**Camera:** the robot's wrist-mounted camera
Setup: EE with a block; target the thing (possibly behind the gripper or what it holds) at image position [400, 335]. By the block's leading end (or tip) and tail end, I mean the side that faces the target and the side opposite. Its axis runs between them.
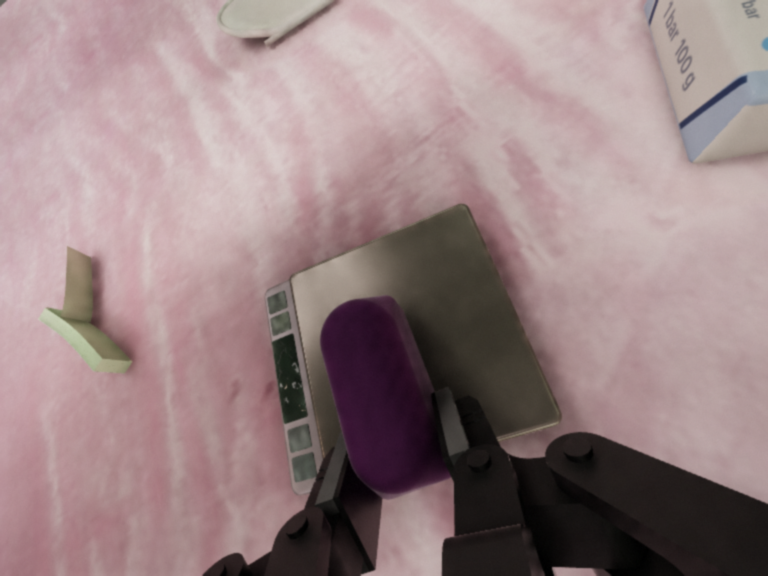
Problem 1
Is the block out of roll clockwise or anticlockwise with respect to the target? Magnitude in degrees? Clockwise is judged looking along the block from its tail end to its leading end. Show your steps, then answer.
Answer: Across its leading end, its midline runs from (371, 315) to (426, 477)
Matched to the target, that would run from (375, 313) to (421, 478)
So it's rolled about 3° anticlockwise
Answer: 3° anticlockwise
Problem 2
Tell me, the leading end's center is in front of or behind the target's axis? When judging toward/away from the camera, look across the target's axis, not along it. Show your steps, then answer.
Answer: Leading end at (396, 389), target at (400, 335)
Gap along the axis ≈ 6.0 mm
Pushed straight on, it lands at (400, 389)
Its miss has a component of 16.1 px toward the viewer
Scale that way ≈ 2.32 px/mm
Offset = 16.1 / 2.32 = 6.9 mm
Answer: In front
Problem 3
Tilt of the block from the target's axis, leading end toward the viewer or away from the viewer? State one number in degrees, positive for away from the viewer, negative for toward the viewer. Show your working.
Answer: If it were straight, the block would be seen about 16° from end-on
It's seen about 12° from end-on
Its tail end leans 16 - 12 = 4° toward the viewer, so its leading end points away from the viewer
Answer: +4
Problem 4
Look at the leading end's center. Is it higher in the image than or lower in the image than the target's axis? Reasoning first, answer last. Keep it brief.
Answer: Leading end at (396, 389), target at (400, 335)
Gap along the axis ≈ 6.0 mm
Pushed straight on, it lands at (400, 389)
Its miss has a component of 50.7 px toward the bottom of the picture
Scale that way ≈ 2.44 px/mm
Offset = 50.7 / 2.44 = 20.8 mm
Answer: Lower
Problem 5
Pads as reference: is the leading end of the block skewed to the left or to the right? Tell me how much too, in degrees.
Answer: 0°
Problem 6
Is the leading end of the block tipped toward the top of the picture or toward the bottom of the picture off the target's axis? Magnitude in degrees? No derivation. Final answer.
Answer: 1° down
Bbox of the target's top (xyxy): [286, 198, 569, 492]
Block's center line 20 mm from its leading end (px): (383, 388)
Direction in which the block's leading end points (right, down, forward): [0.25, 0.30, 0.92]
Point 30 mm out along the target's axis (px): (378, 321)
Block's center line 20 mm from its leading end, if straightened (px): (380, 388)
